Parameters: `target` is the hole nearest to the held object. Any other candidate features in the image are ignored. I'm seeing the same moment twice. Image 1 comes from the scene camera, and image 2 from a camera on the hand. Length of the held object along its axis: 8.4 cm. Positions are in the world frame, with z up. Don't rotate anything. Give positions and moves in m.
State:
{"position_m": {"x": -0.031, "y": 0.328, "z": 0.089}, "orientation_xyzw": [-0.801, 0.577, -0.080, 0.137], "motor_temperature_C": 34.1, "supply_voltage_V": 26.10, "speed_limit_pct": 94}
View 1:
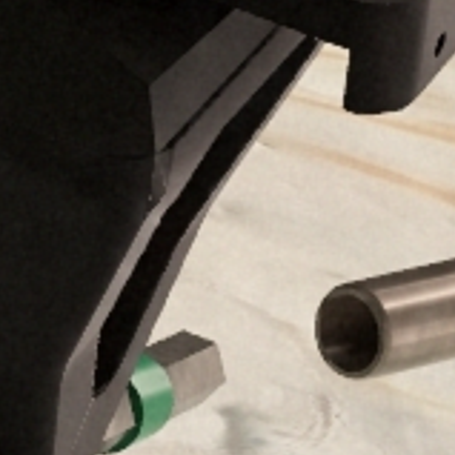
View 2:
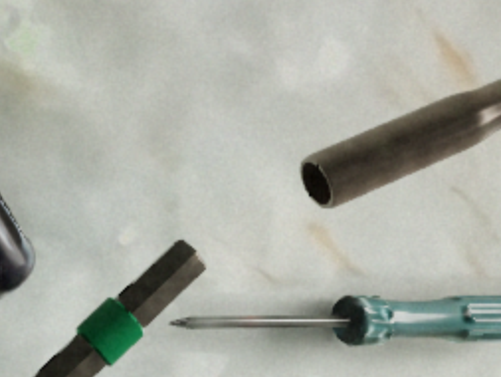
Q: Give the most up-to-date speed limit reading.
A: 94%
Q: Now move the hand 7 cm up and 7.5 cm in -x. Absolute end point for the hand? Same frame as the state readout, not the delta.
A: {"x": -0.106, "y": 0.328, "z": 0.159}
